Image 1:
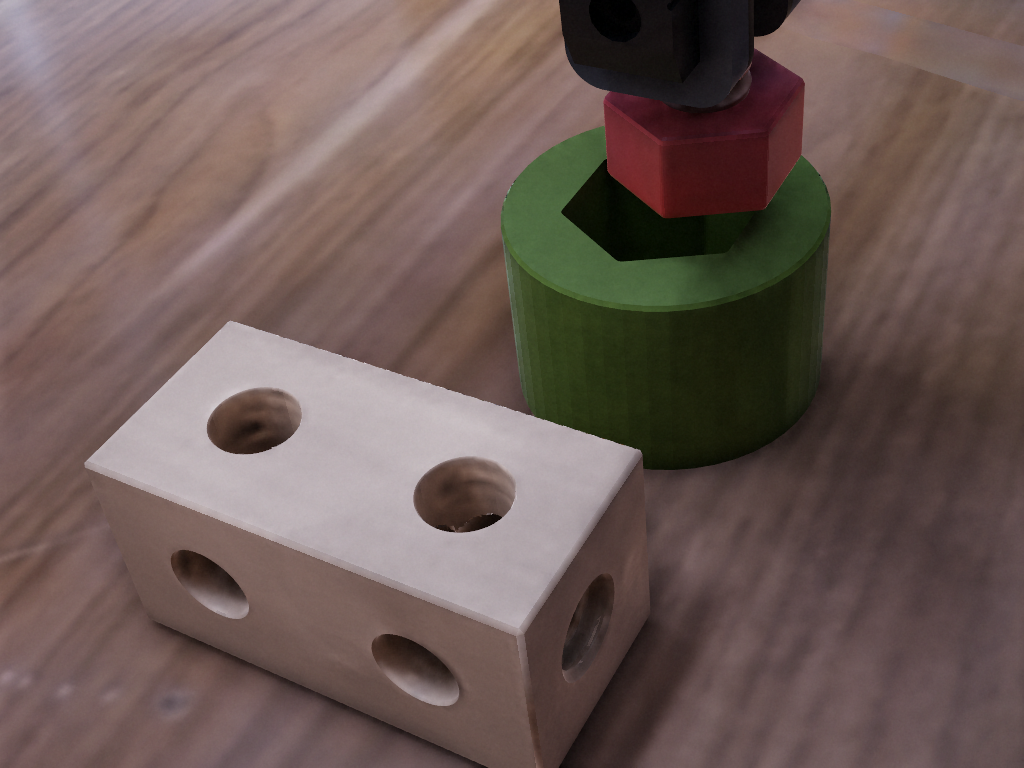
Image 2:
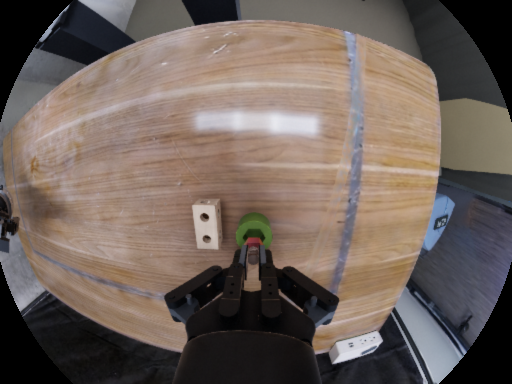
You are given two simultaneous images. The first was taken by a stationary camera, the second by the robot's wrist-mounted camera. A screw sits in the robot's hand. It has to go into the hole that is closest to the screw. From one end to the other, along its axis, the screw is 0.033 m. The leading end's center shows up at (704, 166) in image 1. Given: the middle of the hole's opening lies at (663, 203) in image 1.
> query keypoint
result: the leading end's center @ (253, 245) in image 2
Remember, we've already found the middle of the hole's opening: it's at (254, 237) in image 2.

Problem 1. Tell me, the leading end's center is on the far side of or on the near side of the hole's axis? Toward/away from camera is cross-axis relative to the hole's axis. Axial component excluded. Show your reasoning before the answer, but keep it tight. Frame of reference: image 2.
Image 2: leading end at (253, 245), hole at (254, 237)
Image 1: leading end at (704, 166), hole at (663, 203)
Let g be the gap along the axis, d the offset away from image 2's camera, and s the offset to the right in image 2
s ≈ -0.1 mm
In image 2 it looks 9.3 mm out along the axis: 0.47 g + 0.88 d = 9.3
In image 1 it looks 4.7 mm out along the axis: 0.82 g - 0.26 d + 0.52 s = 4.7
Solving: g = 7.8 mm, d = 6.4 mm
Final answer: Far side
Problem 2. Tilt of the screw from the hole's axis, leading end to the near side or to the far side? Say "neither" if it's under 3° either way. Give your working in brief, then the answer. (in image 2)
If it were straight, the screw would be seen about 31° from end-on
It's seen about 31° from end-on
Its rear end leans 31 - 31 = 0°
Final answer: neither
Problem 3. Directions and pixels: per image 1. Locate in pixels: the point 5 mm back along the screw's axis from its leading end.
(704, 135)
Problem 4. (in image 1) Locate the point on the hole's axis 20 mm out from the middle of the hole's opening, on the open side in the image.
(659, 77)
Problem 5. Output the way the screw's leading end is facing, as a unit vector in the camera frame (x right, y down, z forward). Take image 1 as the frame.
[0.10, 0.73, 0.68]
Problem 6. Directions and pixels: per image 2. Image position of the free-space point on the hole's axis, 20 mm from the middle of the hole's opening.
(253, 246)
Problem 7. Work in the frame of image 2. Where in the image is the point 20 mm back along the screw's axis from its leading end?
(253, 254)
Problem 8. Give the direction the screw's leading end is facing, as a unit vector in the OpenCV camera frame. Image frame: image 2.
[0.01, -0.25, 0.97]
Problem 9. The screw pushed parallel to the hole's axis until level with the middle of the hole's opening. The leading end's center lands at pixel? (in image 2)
(253, 242)
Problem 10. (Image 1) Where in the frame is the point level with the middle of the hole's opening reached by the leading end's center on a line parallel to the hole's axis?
(704, 214)
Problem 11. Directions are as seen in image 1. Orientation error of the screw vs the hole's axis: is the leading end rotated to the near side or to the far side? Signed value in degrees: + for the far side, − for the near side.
1
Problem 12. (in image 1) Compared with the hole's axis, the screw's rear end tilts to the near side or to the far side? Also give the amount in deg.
1° to the near side
